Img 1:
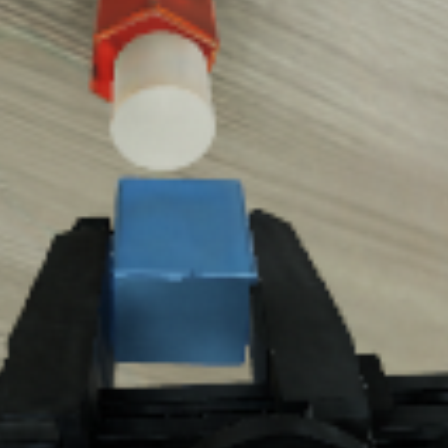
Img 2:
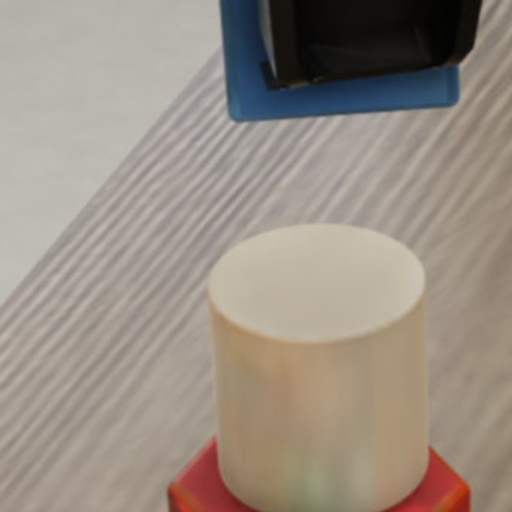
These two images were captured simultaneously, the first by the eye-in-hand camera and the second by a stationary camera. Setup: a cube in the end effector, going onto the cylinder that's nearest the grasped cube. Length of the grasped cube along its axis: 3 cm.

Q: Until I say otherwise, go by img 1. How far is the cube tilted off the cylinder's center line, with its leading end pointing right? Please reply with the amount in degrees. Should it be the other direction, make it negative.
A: 1
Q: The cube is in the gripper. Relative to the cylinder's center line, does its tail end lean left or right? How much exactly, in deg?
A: left, 1 degree
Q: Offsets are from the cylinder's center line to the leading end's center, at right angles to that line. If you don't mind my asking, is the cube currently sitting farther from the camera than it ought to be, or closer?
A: farther
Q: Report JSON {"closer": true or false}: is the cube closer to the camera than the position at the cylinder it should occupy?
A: {"closer": false}
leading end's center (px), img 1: [176, 221]
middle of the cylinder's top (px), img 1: [163, 130]
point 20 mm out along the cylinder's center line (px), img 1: [165, 179]
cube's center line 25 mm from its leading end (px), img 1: [180, 305]
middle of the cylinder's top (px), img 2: [315, 278]
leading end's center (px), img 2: [338, 60]
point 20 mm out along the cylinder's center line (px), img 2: [310, 146]
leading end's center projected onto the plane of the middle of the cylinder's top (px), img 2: [345, 265]
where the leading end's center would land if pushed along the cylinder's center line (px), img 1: [172, 142]
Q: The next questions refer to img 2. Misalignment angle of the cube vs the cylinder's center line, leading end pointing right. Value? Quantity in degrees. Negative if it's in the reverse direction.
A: 1
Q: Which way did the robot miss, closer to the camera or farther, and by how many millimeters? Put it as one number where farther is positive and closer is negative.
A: +2.9 mm
